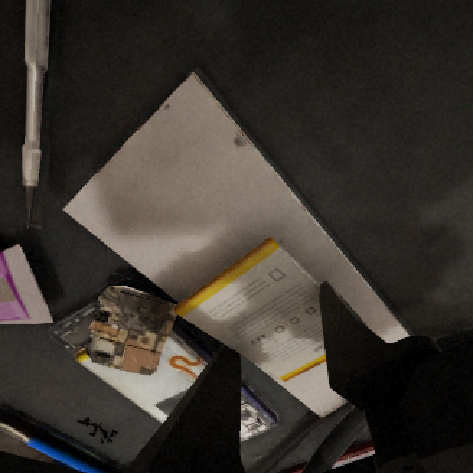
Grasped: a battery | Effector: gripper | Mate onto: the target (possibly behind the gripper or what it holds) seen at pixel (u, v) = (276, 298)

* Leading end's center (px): (278,320)
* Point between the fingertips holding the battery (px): (277,316)
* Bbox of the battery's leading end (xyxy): [173, 235, 370, 376]
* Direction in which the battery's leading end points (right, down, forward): [-0.06, -0.61, 0.79]
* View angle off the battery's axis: 49°
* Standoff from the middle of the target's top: 20.2 mm
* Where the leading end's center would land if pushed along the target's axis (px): (277,297)
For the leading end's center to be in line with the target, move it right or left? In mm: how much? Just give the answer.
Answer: Left, 1.0 mm
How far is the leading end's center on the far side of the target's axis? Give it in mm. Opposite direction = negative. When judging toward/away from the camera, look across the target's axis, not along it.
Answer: -0.5
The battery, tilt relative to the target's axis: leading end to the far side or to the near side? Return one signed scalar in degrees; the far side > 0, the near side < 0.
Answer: -8
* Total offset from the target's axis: 1.1 mm
